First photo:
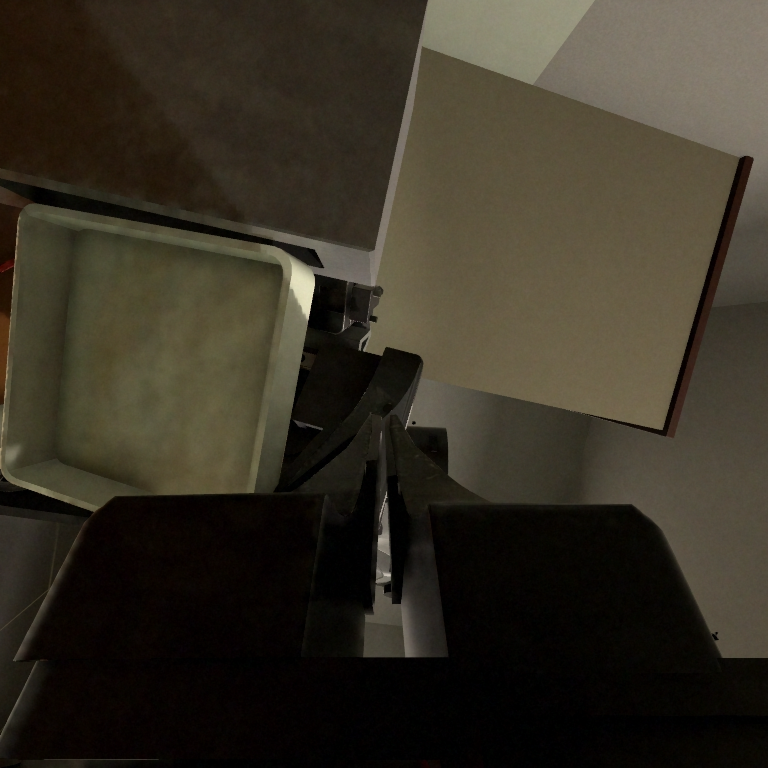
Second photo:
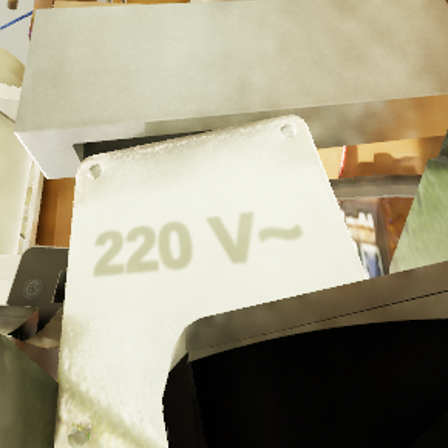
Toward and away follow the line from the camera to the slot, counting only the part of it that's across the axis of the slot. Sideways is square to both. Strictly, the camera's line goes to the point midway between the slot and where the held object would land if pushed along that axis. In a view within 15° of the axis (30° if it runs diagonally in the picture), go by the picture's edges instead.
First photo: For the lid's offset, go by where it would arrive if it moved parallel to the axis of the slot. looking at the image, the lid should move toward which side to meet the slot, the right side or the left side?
the left side
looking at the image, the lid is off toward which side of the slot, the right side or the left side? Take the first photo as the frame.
the right side
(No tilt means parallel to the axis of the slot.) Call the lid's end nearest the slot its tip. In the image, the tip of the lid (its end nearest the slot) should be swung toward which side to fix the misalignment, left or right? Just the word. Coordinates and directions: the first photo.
right
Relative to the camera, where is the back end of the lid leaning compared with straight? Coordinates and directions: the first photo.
Away from the camera
